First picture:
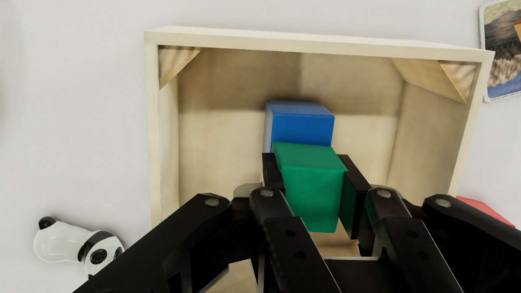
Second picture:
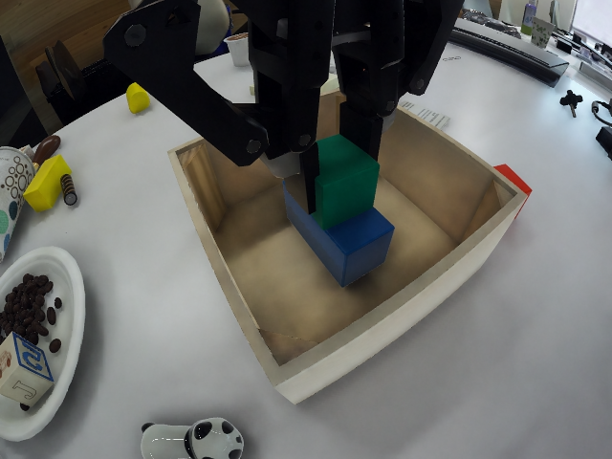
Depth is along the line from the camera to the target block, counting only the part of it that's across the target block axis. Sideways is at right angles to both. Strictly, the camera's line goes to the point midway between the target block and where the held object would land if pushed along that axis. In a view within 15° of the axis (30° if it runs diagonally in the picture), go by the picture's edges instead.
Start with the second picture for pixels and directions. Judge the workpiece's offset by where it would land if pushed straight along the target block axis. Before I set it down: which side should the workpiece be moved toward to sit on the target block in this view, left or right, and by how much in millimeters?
Right, 1 millimeter
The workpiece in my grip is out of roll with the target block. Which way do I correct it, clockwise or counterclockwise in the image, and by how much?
Counterclockwise, by 3°.
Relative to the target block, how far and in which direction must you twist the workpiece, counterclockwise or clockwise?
Twist it 3° counterclockwise.
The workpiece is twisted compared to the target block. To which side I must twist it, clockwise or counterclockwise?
Counterclockwise
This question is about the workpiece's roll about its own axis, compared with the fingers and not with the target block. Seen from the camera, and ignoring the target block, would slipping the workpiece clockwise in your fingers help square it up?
No
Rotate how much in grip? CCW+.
+5°
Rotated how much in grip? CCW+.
-5°
